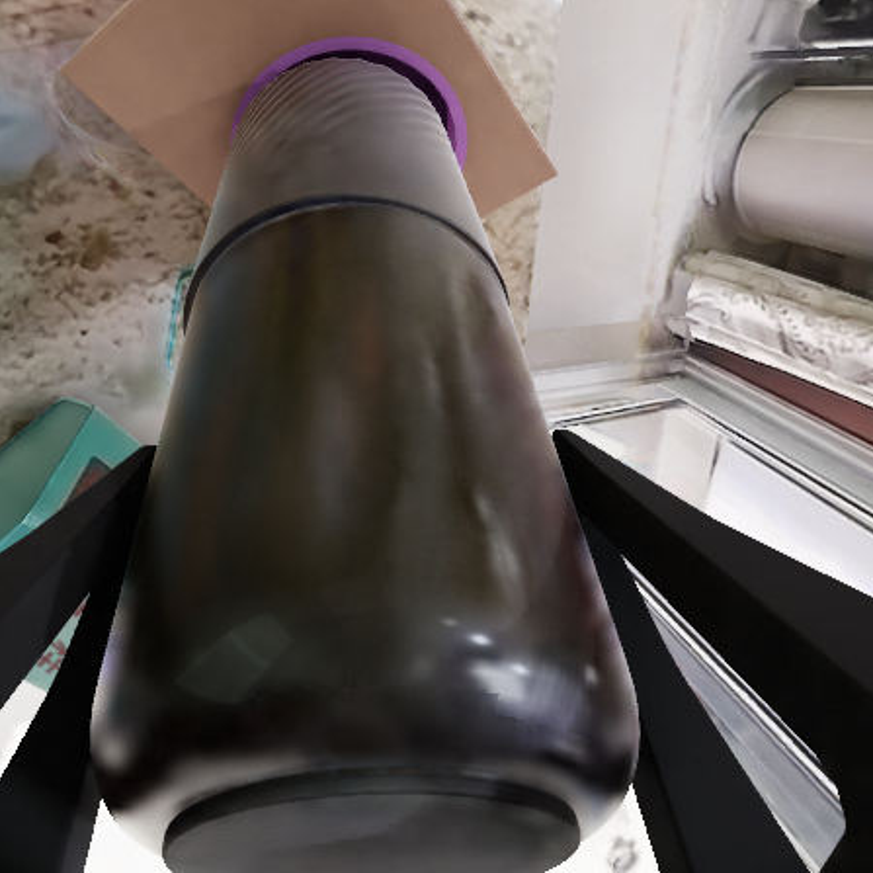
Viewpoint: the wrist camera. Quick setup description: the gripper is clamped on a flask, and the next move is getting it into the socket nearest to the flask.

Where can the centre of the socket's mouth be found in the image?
[349, 154]

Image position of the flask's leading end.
[340, 166]

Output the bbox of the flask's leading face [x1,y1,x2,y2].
[232, 57, 448, 255]

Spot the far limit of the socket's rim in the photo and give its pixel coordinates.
[353, 238]

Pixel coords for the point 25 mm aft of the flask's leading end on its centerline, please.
[341, 199]

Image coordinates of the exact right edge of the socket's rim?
[456, 148]

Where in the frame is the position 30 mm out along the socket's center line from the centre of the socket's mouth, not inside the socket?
[352, 199]

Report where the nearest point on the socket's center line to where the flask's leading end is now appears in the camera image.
[350, 166]

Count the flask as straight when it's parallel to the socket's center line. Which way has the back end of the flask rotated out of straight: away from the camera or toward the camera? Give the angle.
Toward the camera, 5.6°

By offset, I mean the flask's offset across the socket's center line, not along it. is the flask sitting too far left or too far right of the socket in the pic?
too far left

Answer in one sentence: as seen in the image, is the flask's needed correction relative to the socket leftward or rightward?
Its needed correction is rightward.

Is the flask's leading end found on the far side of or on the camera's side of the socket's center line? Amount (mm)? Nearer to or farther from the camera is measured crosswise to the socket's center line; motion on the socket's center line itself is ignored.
0.0 mm
